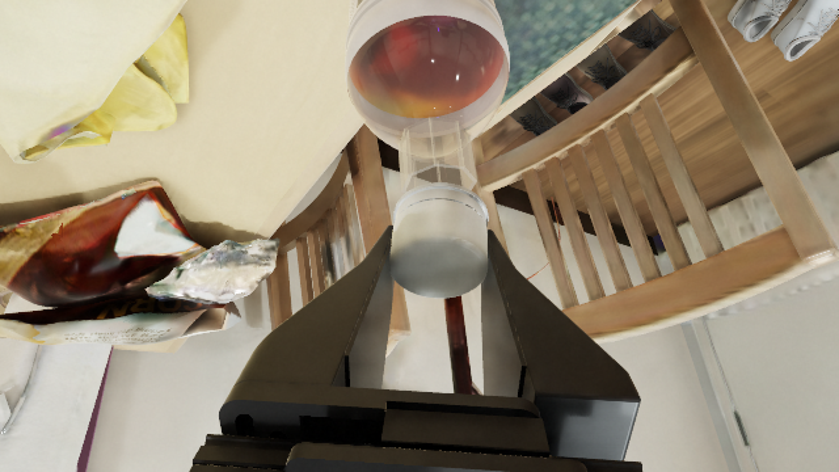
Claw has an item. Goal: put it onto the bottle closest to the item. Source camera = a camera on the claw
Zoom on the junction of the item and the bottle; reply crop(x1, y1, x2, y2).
crop(340, 140, 550, 350)
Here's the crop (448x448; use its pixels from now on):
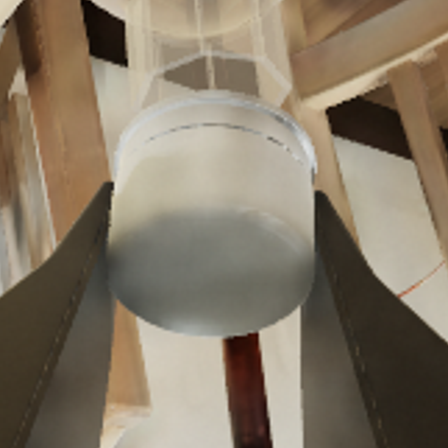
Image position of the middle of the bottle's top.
[211, 99]
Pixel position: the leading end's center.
[214, 164]
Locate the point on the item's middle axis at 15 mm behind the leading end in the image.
[212, 236]
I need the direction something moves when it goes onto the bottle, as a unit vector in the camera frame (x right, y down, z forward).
[-0.07, -0.88, 0.46]
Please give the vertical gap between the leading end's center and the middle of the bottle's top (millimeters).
10.3
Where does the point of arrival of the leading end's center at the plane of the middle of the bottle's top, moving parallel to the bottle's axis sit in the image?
[208, 109]
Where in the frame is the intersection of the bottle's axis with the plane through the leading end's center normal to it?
[217, 154]
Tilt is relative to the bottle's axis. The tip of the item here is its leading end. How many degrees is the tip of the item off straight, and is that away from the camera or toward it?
15°, away from the camera
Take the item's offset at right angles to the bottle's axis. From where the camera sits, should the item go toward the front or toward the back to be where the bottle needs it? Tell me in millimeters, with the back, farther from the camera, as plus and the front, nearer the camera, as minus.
-3.1 mm
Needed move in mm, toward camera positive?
3.1 mm
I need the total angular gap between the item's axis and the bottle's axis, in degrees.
16
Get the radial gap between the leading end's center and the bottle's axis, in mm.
3.2
